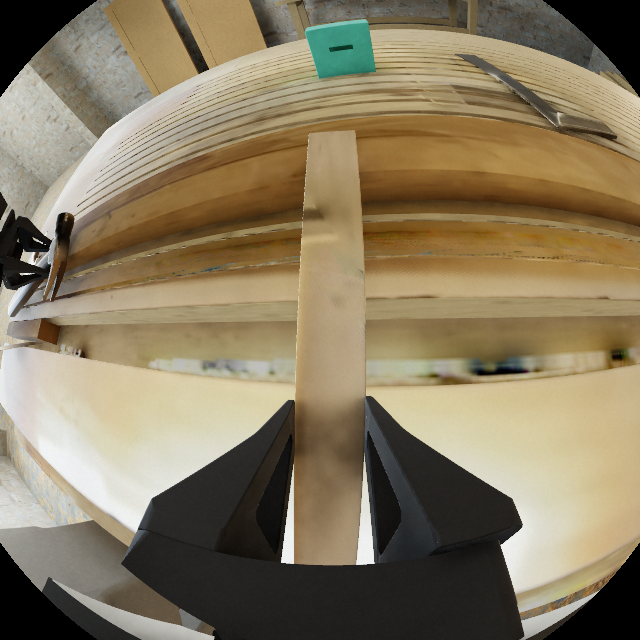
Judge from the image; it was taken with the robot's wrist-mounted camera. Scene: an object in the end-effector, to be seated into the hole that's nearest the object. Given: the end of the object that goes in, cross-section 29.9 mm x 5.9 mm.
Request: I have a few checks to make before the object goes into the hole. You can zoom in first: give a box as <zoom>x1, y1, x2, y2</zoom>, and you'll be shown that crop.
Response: <zoom>210, 10, 490, 290</zoom>
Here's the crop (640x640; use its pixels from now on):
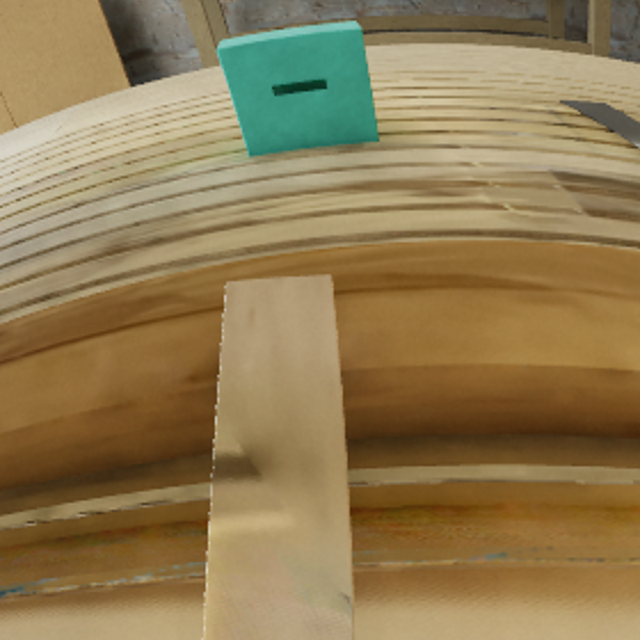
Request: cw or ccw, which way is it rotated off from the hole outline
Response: cw
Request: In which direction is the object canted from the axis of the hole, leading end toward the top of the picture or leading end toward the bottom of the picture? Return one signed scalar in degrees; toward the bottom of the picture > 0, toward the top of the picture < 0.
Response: -5.3
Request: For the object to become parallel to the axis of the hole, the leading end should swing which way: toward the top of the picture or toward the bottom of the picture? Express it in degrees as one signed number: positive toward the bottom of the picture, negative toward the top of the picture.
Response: 5.3
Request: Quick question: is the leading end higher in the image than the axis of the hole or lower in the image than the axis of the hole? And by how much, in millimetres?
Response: 0.0 mm
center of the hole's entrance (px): (299, 87)
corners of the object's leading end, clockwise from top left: (225, 281), (331, 272), (332, 287), (229, 296)
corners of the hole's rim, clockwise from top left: (271, 86), (325, 78), (327, 88), (274, 96)
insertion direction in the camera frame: [0.03, -0.95, 0.31]
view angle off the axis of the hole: 14.2°
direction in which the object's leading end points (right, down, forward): [0.02, -0.98, 0.22]
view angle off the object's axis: 37.8°
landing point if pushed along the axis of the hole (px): (279, 86)
